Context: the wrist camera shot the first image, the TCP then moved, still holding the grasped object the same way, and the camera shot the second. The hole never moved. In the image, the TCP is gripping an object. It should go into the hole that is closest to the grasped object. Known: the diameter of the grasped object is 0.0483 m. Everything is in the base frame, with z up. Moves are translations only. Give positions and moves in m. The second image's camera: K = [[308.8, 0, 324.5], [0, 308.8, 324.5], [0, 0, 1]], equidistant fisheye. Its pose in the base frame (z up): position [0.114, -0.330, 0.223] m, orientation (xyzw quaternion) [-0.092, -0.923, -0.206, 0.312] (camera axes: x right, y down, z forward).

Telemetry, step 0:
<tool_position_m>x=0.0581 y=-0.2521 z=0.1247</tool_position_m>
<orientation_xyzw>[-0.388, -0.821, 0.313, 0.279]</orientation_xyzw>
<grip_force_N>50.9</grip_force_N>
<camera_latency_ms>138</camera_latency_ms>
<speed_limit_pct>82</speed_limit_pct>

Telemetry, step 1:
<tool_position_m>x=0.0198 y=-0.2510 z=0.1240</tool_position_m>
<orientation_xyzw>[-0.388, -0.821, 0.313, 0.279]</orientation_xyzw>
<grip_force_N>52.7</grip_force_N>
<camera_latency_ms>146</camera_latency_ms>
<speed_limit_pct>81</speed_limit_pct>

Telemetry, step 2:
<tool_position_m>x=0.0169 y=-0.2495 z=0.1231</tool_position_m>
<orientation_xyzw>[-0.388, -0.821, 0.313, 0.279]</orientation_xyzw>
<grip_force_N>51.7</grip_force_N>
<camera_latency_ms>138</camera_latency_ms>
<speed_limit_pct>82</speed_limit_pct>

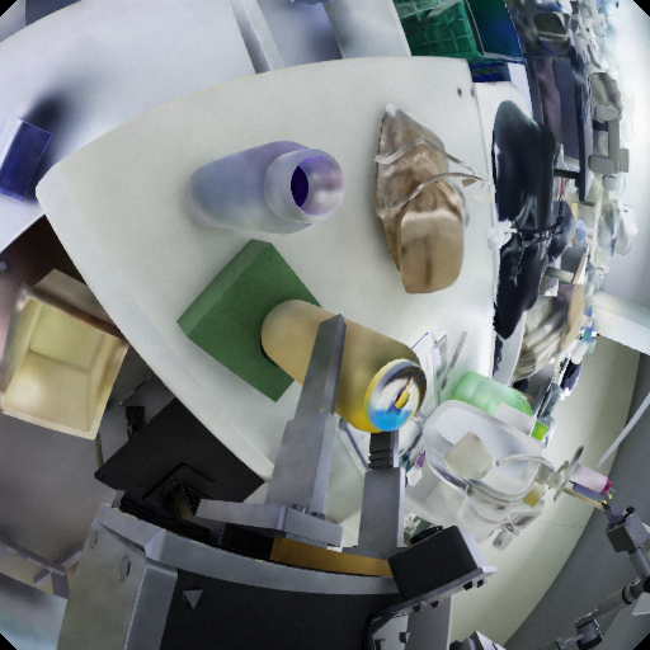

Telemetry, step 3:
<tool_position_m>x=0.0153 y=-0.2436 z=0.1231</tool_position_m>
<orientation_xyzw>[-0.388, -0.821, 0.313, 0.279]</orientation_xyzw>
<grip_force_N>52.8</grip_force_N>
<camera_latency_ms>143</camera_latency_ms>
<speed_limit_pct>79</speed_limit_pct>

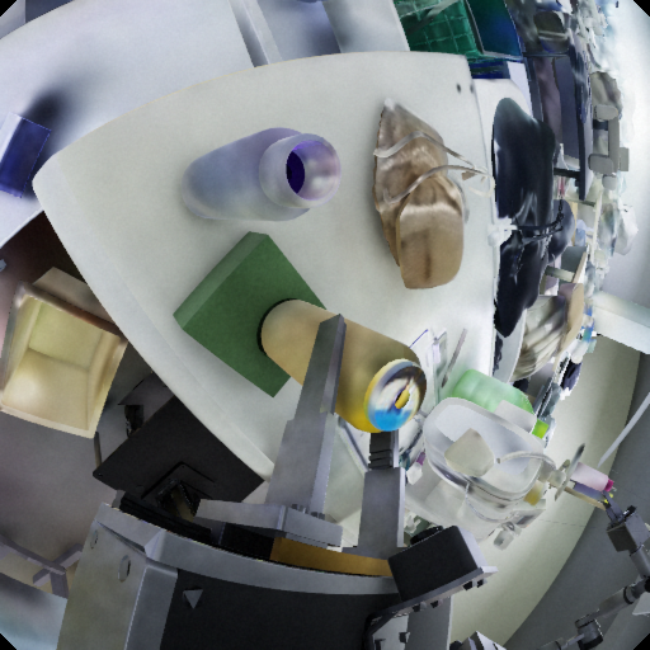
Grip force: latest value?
52.8 N

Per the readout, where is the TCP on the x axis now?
0.0153 m

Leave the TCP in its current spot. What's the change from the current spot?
x=0.0000 y=0.0000 z=0.0000

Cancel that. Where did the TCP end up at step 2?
x=0.0169 y=-0.2495 z=0.1231
